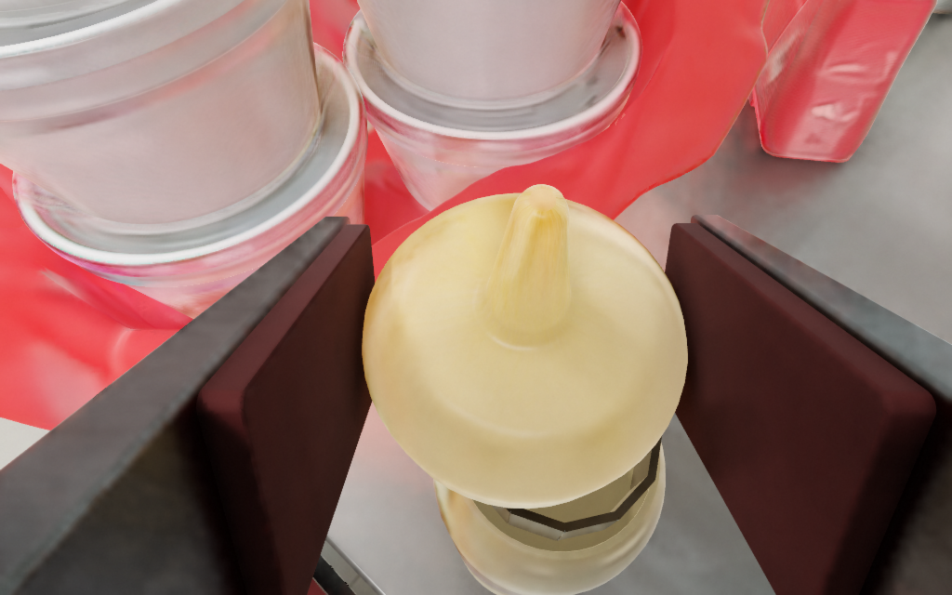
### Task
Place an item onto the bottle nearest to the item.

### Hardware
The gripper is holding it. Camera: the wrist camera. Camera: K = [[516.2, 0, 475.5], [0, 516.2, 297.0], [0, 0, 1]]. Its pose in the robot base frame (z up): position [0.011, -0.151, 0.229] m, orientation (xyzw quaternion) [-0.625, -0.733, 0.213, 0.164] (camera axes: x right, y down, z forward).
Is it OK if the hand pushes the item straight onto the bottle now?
Not yet. Tilt the item's back end 6° further from the camera, pivoting on its leading end. Shift the item 0.009 m to the right. Then slide it straight on.
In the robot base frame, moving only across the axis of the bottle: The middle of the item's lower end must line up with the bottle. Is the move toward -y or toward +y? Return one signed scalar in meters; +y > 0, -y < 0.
0.009
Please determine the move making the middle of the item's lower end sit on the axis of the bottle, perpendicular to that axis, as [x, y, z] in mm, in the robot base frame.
[1.7, 9.3, 0.0]
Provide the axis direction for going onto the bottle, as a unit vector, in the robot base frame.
[0.00, 0.00, -1.00]
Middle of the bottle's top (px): (561, 423)
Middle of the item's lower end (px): (518, 358)
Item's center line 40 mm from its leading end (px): (541, 208)
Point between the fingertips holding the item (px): (517, 300)
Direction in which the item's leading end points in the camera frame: [0.03, 0.41, 0.91]
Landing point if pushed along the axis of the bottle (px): (512, 406)
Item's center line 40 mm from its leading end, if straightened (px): (538, 164)
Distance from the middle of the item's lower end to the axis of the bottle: 0.009 m
